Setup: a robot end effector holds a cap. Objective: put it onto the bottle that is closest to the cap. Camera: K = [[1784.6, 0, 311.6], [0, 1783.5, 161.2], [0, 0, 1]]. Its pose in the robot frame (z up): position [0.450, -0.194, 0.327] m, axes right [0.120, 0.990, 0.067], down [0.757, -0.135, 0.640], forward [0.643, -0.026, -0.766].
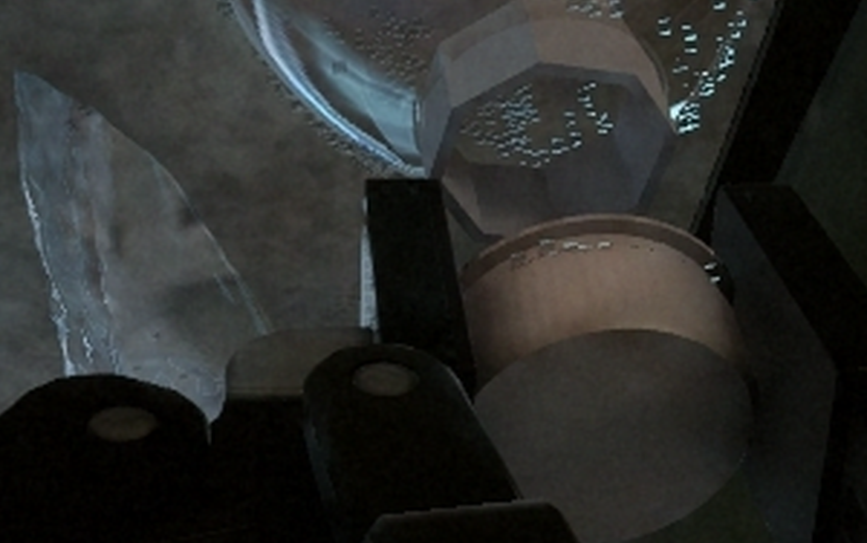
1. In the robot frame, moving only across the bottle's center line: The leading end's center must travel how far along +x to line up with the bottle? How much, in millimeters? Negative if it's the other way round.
-7.6
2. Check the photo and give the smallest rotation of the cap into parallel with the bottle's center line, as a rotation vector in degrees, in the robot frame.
[1, 4, 0]
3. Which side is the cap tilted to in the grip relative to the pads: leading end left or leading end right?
left
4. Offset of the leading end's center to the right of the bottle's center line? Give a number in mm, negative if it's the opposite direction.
-1.8
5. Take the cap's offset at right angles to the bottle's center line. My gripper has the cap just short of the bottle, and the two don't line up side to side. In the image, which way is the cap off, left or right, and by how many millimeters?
Left, 1.8 mm
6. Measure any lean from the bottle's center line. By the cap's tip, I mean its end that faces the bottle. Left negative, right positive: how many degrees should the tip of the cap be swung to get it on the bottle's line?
2°
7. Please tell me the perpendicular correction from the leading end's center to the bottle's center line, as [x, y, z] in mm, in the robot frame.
[-7.6, 0.7, 0.0]
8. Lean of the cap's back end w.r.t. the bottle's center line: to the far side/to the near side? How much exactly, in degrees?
3° to the near side
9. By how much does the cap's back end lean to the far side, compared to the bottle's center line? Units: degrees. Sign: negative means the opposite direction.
-3
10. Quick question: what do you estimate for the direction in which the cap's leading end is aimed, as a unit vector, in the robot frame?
[0.07, -0.02, -1.00]
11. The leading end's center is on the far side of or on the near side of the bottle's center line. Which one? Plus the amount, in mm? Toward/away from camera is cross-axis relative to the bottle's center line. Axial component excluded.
7.4 mm to the far side
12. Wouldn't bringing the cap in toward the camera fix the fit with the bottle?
Yes
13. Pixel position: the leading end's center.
x=578, y=338
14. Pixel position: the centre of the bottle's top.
x=552, y=162
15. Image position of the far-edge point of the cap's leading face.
x=607, y=447
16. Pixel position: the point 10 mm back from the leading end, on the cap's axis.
x=600, y=413
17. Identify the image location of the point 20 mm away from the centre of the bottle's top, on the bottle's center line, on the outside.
x=590, y=305
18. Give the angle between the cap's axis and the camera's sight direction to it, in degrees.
44
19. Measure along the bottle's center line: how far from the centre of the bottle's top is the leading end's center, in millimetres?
16.7 mm
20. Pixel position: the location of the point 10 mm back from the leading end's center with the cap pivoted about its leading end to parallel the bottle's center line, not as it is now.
x=598, y=418
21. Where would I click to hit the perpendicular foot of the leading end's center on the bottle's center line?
x=583, y=279
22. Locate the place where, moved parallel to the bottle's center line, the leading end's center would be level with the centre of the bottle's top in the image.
x=548, y=220
